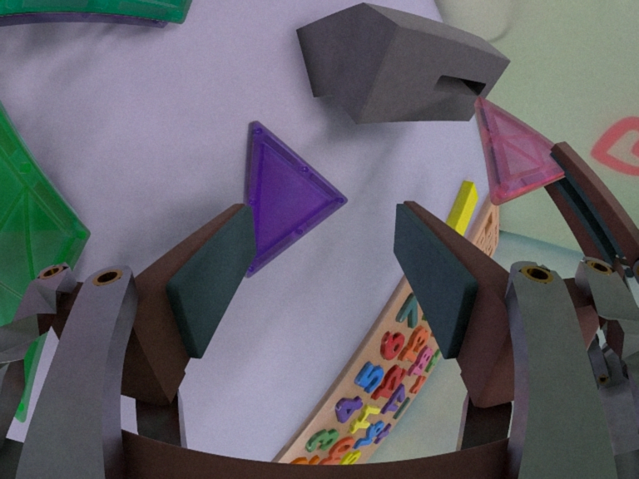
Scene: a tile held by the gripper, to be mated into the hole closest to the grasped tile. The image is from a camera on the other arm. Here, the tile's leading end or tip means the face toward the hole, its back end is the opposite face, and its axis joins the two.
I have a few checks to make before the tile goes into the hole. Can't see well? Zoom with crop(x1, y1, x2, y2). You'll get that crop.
crop(390, 20, 580, 210)
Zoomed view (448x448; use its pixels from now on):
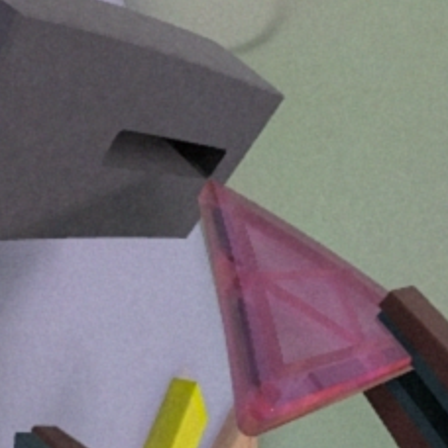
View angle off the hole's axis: 60°
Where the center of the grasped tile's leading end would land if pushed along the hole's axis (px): (174, 159)

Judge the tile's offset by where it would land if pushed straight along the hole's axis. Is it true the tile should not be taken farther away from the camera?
Yes
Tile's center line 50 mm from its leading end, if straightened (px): (364, 376)
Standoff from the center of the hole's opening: 0.0099 m
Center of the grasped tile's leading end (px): (204, 188)
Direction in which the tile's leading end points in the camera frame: [-0.42, -0.81, 0.42]
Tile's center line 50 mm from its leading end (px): (374, 366)

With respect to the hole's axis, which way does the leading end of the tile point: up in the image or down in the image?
Down

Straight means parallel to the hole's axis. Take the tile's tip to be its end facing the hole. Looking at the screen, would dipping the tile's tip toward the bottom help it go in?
No
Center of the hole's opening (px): (169, 156)
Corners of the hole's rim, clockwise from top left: (119, 129), (228, 150), (208, 179), (98, 166)
